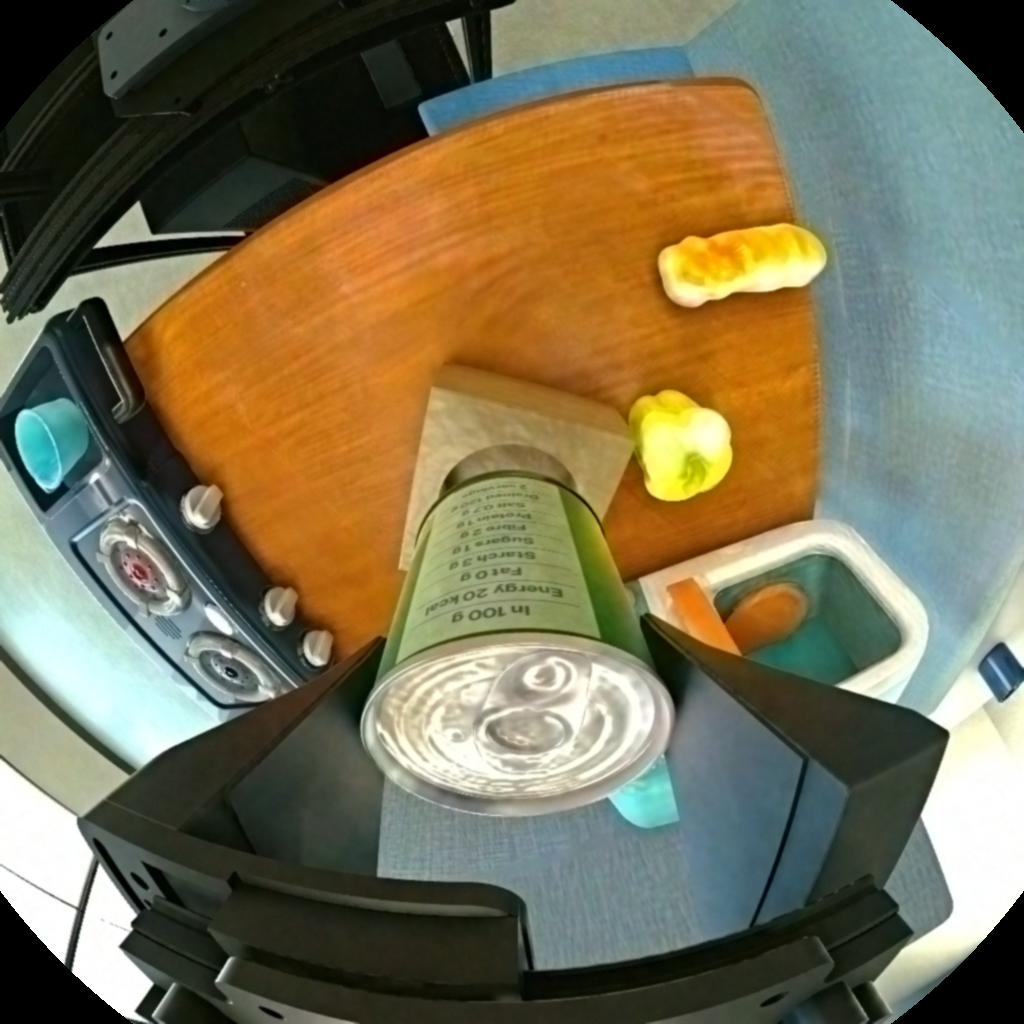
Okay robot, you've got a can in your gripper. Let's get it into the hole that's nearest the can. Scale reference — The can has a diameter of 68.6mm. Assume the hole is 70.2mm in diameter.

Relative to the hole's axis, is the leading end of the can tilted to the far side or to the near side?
Far side
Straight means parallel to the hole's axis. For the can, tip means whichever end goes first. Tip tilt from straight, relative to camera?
7° away from the camera.
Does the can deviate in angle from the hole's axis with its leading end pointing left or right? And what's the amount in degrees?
0°
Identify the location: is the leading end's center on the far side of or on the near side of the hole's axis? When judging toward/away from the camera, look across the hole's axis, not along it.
Near side
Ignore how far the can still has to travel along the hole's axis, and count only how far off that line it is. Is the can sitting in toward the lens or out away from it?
in
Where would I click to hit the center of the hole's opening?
[509, 509]
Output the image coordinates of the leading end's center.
[510, 559]
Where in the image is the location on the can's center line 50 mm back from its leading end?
[515, 660]
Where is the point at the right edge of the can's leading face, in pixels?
[605, 554]
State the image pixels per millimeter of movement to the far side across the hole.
1.7
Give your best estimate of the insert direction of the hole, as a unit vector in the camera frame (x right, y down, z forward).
[-0.03, -0.54, 0.84]
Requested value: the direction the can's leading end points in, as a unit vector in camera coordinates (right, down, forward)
[-0.02, -0.44, 0.90]
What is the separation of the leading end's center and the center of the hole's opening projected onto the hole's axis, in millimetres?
60 mm
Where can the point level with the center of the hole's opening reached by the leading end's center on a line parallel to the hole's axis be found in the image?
[507, 479]
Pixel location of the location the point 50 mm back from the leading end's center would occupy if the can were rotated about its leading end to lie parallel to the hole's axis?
[516, 674]
